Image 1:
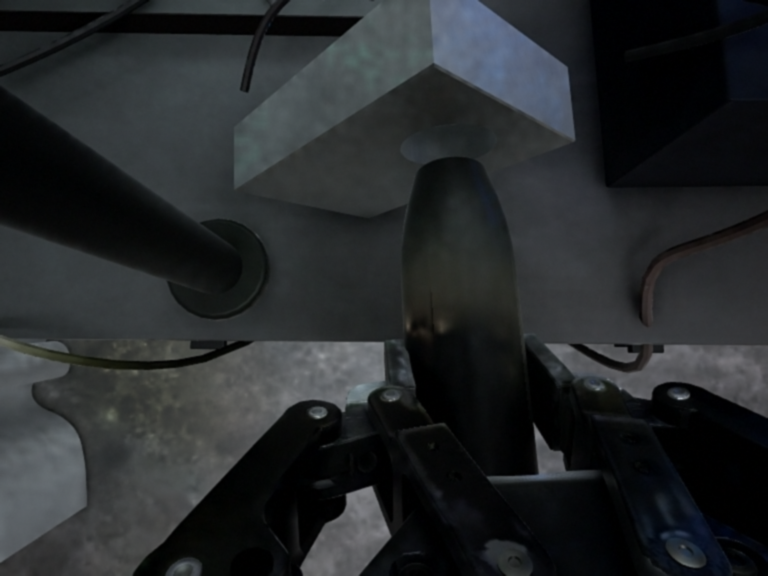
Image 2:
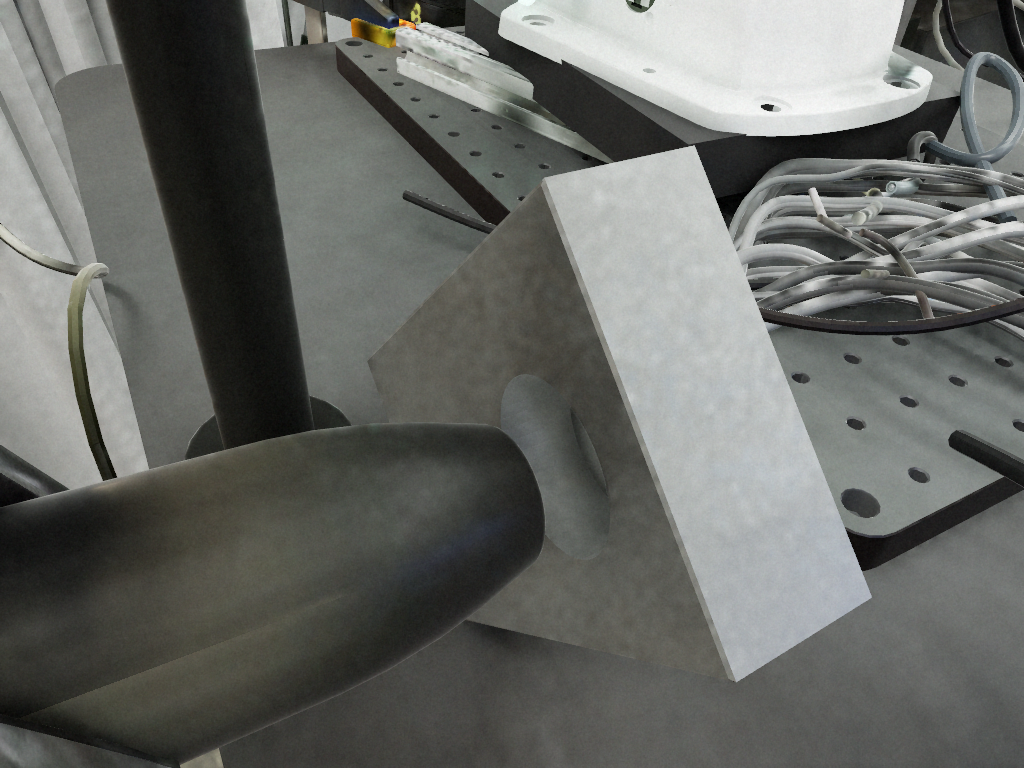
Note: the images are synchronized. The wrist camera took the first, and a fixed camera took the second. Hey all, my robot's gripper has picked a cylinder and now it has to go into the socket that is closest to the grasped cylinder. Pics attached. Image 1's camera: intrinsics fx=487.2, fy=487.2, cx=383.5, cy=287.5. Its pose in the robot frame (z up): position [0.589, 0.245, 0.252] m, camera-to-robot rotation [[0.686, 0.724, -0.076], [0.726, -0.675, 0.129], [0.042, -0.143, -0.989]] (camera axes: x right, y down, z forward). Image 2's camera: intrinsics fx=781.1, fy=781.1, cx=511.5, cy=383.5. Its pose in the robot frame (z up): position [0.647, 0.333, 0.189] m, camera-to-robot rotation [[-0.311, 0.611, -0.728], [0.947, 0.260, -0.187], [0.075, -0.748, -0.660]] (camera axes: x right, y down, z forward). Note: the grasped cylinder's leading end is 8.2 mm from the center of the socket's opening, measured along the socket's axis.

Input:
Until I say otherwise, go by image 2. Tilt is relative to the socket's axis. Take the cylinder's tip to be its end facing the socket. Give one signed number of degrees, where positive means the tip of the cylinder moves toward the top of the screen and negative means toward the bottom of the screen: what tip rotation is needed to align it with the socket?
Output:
3
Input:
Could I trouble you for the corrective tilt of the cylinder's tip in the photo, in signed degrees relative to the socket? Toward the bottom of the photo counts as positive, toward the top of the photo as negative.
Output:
-3°
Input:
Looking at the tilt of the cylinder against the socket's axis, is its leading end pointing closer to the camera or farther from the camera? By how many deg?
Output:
4° farther
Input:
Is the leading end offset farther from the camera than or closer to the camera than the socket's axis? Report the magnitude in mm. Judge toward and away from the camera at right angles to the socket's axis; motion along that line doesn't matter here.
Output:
1.5 mm farther
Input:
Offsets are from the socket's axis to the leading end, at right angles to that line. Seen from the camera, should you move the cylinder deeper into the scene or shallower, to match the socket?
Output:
Shallower
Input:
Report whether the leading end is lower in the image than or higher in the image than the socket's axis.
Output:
Lower
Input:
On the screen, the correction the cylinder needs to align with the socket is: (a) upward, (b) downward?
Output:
(a) upward
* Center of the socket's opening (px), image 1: (448, 146)
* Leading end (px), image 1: (449, 170)
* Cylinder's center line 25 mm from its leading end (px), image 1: (454, 236)
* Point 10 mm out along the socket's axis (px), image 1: (449, 173)
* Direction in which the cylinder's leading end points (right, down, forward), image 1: [-0.04, -0.97, 0.22]
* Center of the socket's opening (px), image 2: (550, 467)
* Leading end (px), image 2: (509, 492)
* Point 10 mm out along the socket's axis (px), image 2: (501, 487)
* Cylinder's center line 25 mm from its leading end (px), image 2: (374, 539)
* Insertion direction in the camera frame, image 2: [0.85, -0.29, 0.43]
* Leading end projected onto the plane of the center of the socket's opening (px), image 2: (550, 476)
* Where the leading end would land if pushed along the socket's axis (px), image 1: (448, 148)
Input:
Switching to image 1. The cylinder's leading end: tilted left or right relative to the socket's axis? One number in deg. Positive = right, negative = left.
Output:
-1
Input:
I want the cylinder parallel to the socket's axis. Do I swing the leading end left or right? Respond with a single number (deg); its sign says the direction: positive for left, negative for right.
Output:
-1
